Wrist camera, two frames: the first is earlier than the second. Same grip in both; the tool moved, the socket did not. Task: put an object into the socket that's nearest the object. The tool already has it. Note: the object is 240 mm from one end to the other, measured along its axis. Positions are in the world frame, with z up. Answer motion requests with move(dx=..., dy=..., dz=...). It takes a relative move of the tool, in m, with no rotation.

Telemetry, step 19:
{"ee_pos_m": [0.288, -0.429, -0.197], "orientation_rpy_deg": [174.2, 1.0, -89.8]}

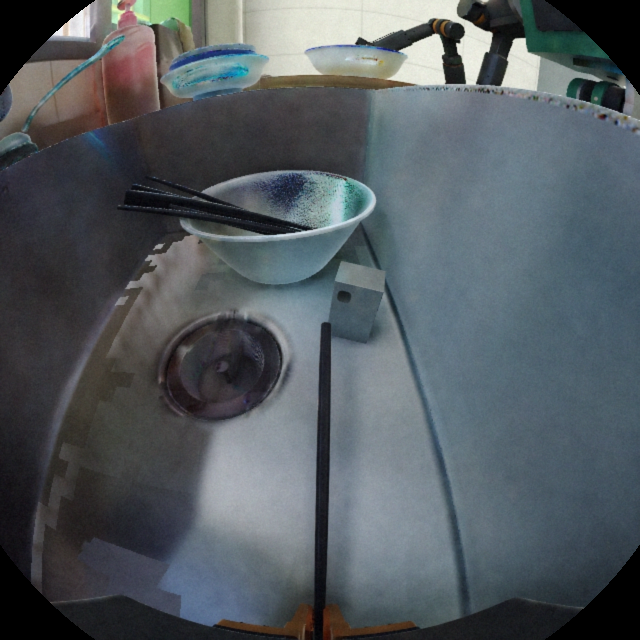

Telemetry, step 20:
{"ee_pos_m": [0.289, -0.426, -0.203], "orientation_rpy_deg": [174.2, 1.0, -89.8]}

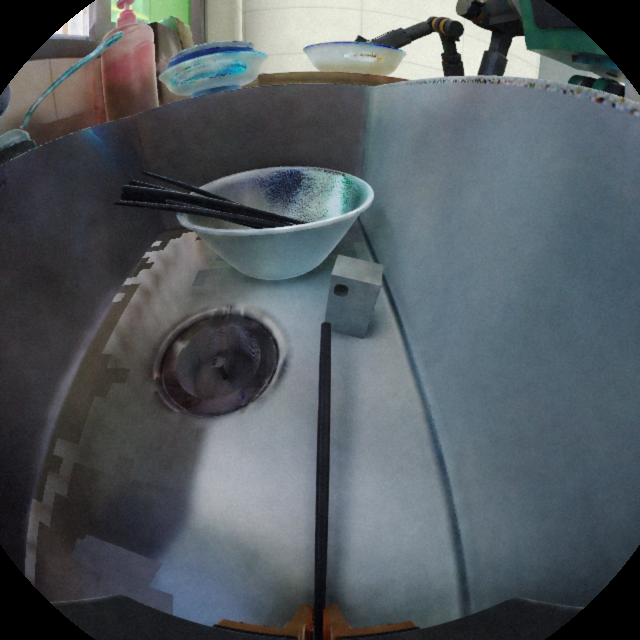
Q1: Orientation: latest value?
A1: [174.2, 1.0, -89.8]
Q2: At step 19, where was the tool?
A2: [0.288, -0.429, -0.197]
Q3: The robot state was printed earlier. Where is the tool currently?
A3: [0.289, -0.426, -0.203]
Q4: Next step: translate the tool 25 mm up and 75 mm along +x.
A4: move(dx=0.075, dy=0.000, dz=0.025)
